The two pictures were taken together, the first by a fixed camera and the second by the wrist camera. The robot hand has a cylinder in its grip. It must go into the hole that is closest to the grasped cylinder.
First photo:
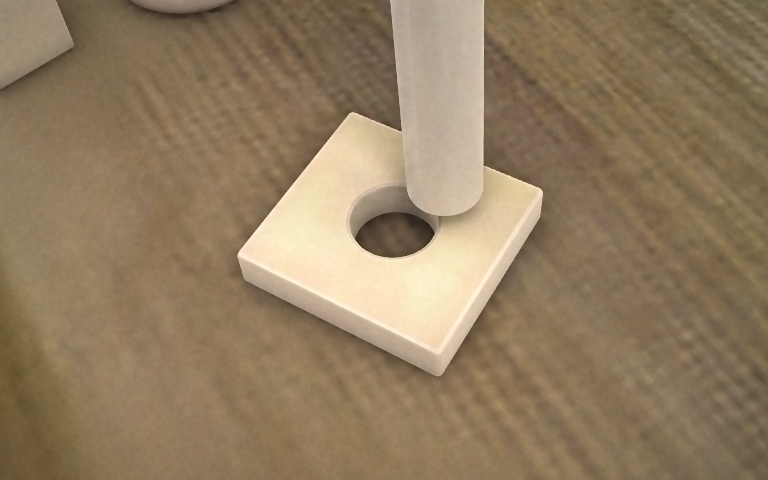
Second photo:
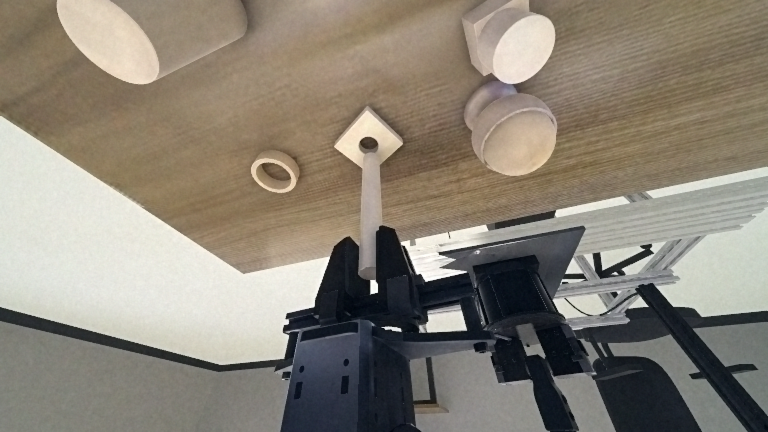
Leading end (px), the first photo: x=444, y=186
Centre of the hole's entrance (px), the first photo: x=393, y=220
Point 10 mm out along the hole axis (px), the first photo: x=391, y=188
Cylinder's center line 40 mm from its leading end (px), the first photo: x=442, y=30
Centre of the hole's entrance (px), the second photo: x=368, y=146
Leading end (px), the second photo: x=371, y=159
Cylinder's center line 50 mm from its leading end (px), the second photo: x=370, y=195
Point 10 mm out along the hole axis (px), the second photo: x=368, y=152
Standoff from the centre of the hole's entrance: 4.4 mm
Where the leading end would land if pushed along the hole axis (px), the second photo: x=371, y=156
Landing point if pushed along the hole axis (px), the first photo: x=445, y=200
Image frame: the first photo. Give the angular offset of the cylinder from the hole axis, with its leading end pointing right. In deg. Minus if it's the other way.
0.5
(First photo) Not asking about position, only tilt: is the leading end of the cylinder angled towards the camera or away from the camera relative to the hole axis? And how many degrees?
Towards, 1.4°
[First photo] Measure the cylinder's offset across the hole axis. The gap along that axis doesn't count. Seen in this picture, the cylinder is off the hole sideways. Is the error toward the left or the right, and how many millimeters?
Toward the right, 10.2 mm
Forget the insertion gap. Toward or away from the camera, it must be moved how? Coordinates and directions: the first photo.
Toward the camera
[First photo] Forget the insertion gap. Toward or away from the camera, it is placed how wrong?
Too far away from the camera
